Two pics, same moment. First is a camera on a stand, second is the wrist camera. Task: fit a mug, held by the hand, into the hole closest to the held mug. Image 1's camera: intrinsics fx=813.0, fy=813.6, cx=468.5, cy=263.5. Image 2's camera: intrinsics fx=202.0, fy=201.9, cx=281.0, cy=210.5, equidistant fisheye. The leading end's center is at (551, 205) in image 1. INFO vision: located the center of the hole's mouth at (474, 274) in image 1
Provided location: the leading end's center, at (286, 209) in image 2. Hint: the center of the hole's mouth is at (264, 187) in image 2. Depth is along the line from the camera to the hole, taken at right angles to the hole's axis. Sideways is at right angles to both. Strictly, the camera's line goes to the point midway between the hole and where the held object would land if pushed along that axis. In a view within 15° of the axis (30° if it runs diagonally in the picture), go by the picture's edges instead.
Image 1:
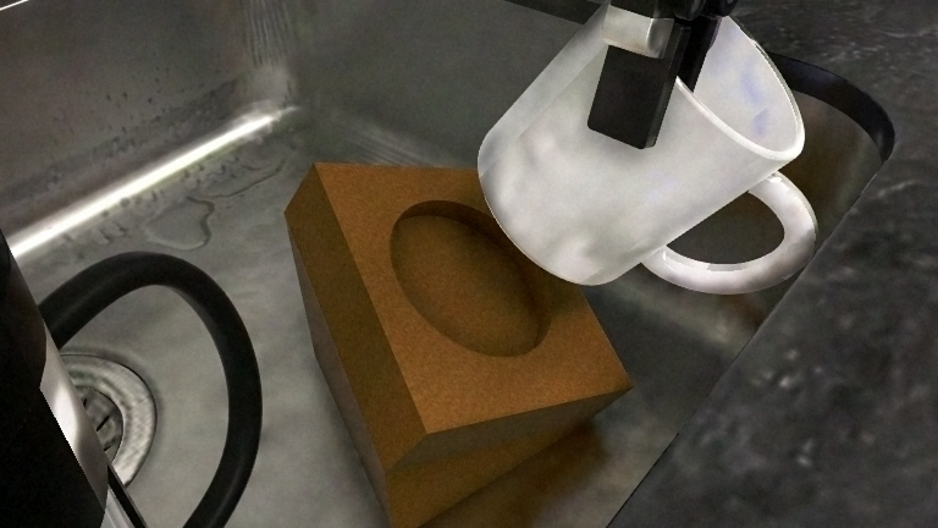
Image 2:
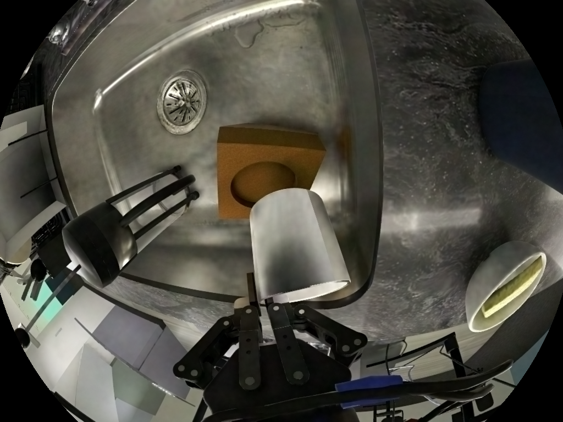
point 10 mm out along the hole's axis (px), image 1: (487, 260)
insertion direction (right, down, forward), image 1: [-0.51, 0.57, 0.64]
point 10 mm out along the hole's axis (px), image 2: (265, 194)
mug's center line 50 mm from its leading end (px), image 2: (296, 254)
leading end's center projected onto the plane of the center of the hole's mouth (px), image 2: (280, 184)
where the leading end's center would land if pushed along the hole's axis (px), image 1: (501, 259)

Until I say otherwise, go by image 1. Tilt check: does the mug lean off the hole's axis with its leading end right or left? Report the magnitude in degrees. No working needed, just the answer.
left, 4.9°

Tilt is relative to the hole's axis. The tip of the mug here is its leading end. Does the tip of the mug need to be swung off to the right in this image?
Yes.

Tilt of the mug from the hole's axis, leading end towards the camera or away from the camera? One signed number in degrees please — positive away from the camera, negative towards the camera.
0.9

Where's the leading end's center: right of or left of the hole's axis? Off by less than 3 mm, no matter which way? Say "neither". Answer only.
right

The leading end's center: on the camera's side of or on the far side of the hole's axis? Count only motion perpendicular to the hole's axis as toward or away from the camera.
far side
